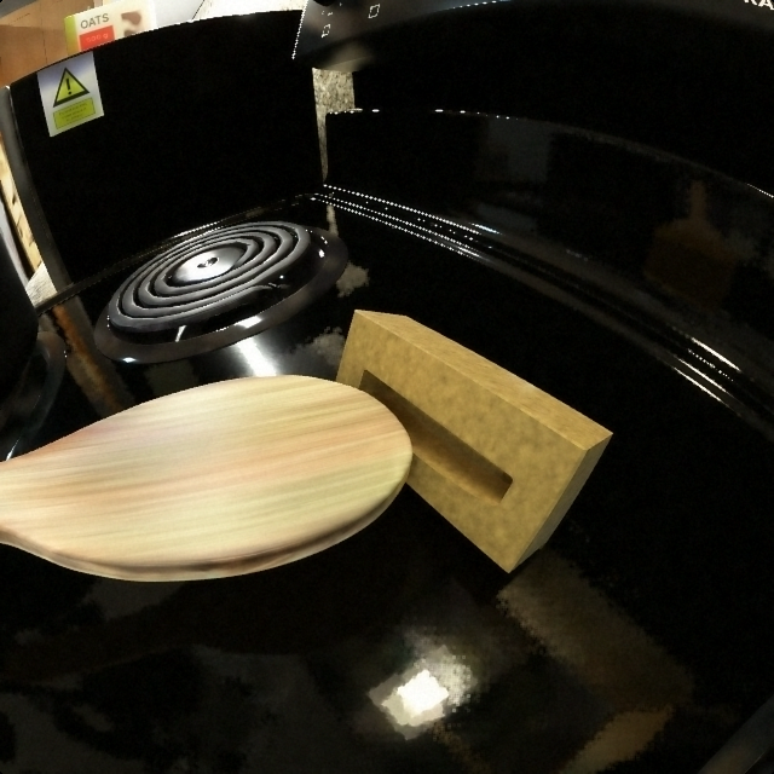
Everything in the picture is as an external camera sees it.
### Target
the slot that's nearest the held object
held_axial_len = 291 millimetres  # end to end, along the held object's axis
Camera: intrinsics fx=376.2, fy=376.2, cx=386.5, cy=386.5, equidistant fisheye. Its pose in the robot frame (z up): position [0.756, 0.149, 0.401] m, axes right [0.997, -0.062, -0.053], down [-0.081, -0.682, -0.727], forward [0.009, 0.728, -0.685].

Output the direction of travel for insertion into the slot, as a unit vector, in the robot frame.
[0.74, 0.47, -0.48]
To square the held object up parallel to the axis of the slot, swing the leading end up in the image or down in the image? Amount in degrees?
down, 3 degrees
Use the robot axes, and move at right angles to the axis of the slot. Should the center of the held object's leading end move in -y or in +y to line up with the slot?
-y
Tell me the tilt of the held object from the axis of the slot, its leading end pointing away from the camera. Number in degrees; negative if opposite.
-19
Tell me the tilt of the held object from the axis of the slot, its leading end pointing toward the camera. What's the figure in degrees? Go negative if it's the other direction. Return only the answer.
19
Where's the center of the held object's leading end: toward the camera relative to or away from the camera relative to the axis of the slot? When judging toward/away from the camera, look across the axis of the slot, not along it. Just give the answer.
away
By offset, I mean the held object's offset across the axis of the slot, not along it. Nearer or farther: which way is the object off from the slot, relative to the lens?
Farther
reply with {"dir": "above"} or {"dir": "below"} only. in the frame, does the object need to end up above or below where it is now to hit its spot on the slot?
{"dir": "below"}
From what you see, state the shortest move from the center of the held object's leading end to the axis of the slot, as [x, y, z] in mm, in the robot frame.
[3.1, -4.5, 0.3]
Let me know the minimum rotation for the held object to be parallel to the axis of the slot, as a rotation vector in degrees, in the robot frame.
[-3, 16, 11]
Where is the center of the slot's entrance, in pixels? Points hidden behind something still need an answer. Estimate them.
(420, 434)
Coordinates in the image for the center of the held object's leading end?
(396, 424)
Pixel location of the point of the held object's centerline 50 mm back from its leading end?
(185, 464)
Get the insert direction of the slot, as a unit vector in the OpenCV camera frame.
[0.73, -0.04, 0.68]
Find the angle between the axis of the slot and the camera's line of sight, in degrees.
43 degrees
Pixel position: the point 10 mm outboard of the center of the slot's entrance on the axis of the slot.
(390, 440)
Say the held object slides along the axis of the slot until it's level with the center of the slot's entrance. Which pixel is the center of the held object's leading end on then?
(406, 422)
